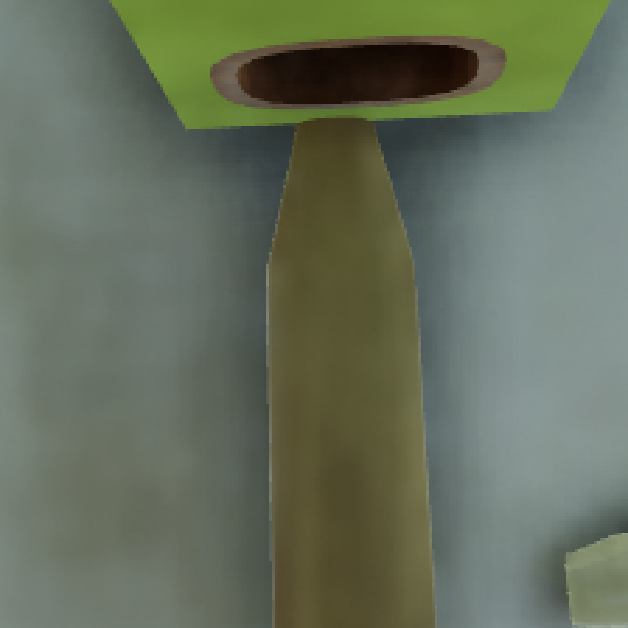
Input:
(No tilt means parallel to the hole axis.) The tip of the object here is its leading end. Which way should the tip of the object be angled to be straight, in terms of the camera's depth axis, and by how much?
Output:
Toward the camera, 4°
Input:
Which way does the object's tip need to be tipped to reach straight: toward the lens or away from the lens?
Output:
Toward the lens, by 4°.
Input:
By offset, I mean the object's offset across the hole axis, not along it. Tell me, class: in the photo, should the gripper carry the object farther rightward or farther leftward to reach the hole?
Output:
It should carry it farther rightward.
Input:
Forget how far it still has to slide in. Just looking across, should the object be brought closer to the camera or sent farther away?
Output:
closer
